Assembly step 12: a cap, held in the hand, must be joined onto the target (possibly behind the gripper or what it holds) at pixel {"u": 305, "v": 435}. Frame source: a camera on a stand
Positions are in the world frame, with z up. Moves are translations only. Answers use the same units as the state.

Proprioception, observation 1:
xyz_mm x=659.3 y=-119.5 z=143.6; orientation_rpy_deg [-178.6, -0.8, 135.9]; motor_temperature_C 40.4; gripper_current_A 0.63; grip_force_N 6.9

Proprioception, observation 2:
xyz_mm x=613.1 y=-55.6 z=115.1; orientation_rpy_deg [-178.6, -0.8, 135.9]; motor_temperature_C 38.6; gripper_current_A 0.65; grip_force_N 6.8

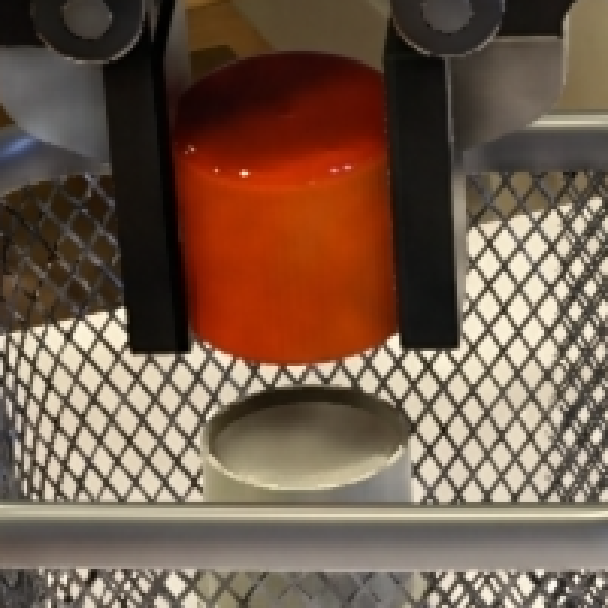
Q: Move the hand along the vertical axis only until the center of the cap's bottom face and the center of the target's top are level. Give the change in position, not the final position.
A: x=0.0 y=0.0 z=-15.4
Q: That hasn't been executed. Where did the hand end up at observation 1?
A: x=659.3 y=-119.5 z=143.6
